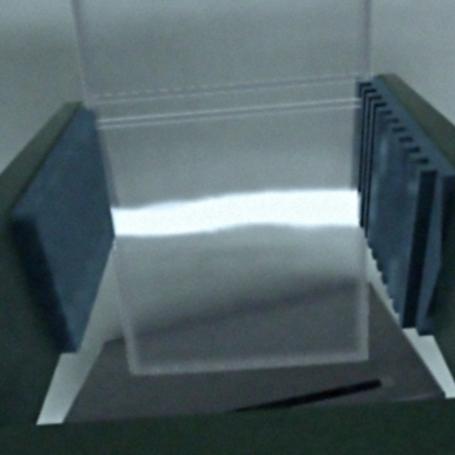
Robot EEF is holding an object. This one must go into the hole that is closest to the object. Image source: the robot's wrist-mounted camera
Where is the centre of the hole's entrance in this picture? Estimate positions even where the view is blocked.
(256, 409)
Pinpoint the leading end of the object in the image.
(248, 367)
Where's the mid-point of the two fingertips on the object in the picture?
(232, 153)
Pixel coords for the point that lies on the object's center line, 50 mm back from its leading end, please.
(229, 122)
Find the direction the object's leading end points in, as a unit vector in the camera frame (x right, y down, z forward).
[0.08, 0.91, 0.42]
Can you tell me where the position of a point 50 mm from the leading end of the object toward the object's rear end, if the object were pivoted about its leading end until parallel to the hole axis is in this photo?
(184, 130)
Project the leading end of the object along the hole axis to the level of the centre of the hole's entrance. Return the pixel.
(255, 394)
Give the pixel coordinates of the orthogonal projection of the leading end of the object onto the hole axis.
(249, 382)
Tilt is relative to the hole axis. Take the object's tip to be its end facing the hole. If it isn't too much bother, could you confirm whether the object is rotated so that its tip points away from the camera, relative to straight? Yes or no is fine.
Yes
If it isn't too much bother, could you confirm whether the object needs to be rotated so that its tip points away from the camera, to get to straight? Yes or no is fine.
No
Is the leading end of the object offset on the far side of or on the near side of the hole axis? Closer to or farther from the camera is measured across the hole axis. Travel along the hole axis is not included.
far side
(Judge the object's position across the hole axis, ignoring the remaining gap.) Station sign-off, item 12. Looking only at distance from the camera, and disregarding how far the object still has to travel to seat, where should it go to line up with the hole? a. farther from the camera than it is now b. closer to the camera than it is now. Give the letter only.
b
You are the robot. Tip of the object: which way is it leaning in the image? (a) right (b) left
b
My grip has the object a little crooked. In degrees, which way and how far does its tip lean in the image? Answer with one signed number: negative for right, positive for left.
9°
